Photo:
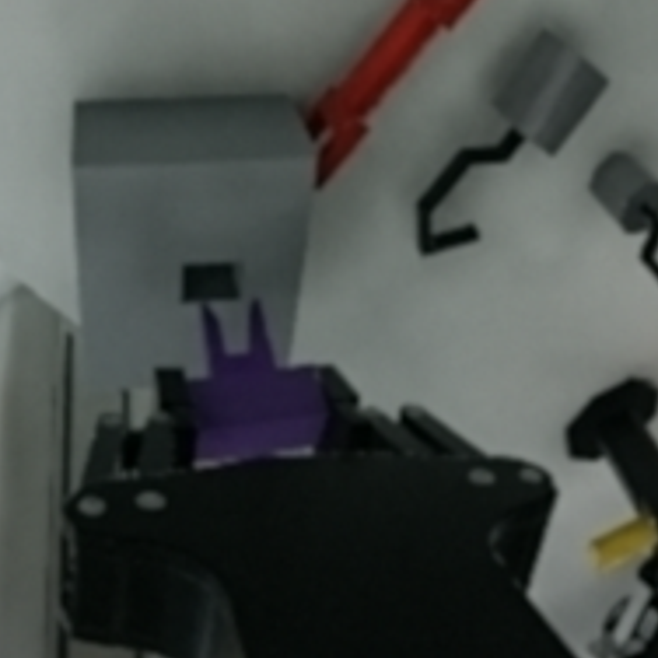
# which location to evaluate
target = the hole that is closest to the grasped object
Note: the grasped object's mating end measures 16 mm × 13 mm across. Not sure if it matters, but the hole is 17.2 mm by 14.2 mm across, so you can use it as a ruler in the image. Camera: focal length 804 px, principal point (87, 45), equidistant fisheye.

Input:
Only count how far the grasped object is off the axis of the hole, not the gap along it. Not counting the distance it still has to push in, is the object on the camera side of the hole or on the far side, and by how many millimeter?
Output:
On the far side, 6.8 mm.
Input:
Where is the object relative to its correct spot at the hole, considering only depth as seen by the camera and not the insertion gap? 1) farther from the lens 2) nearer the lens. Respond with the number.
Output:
1
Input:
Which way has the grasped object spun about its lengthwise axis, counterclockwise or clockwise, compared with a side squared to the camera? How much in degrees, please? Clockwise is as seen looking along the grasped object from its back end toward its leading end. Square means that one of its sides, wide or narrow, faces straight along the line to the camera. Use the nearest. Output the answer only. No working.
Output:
8° clockwise
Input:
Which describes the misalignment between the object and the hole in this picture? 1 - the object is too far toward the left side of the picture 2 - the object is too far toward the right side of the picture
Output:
2
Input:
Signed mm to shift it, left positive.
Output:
2.9 mm
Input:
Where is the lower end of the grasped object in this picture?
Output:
(230, 318)
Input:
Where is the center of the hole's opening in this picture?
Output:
(212, 282)
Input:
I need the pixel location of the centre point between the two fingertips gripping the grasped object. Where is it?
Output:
(244, 402)
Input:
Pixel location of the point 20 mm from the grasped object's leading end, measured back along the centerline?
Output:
(241, 369)
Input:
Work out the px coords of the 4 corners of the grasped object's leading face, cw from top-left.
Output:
(200, 304), (259, 297), (259, 331), (201, 338)
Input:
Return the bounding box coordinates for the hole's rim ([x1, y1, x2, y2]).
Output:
[180, 260, 244, 303]
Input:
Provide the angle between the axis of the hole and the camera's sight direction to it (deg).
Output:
40
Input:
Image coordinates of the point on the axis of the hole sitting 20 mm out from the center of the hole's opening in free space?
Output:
(221, 330)
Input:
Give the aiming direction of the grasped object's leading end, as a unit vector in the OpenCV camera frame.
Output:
[0.00, -0.38, 0.93]
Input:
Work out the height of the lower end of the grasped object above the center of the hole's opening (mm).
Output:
8.6
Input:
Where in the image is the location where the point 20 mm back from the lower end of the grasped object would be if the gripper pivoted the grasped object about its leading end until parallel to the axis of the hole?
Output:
(241, 369)
